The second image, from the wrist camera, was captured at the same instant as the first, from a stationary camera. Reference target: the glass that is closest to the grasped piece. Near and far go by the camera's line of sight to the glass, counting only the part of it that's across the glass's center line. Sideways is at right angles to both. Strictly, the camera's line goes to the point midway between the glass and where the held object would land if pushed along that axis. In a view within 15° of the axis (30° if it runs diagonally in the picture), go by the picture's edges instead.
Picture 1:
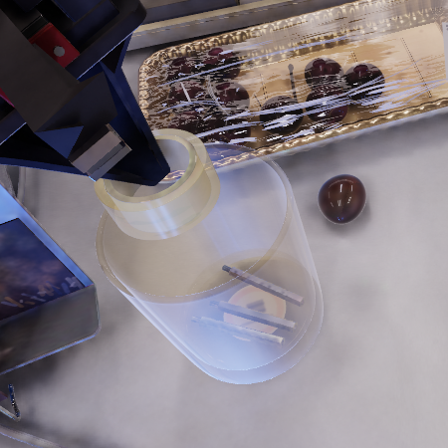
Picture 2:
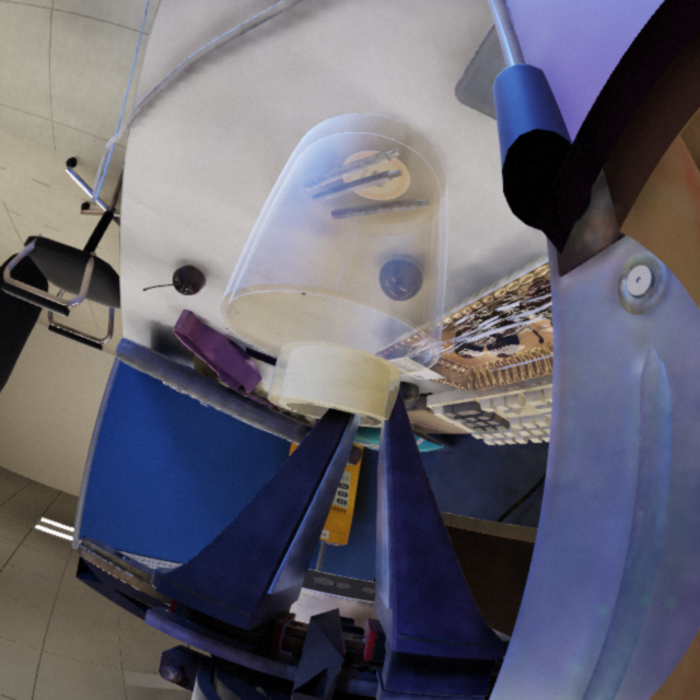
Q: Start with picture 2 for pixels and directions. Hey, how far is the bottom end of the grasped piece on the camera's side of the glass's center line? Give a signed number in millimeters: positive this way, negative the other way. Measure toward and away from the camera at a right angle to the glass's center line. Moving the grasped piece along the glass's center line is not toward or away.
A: +6.0

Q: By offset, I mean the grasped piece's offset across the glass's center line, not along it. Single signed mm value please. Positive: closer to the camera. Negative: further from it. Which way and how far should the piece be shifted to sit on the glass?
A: -6.0

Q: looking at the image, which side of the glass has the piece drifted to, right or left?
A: right

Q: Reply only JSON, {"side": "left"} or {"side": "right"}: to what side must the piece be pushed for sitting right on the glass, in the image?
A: {"side": "left"}
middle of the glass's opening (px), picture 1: [195, 213]
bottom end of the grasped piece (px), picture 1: [167, 197]
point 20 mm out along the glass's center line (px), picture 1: [176, 180]
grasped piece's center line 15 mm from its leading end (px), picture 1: [152, 171]
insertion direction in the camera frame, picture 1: [0.11, 0.61, 0.78]
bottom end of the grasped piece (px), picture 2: [340, 363]
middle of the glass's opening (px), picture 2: [327, 342]
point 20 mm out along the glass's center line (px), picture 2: [314, 396]
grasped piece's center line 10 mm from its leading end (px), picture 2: [333, 392]
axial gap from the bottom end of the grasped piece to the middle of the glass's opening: 8.6 mm
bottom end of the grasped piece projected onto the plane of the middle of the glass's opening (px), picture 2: [345, 340]
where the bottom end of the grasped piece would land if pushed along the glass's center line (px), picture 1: [176, 211]
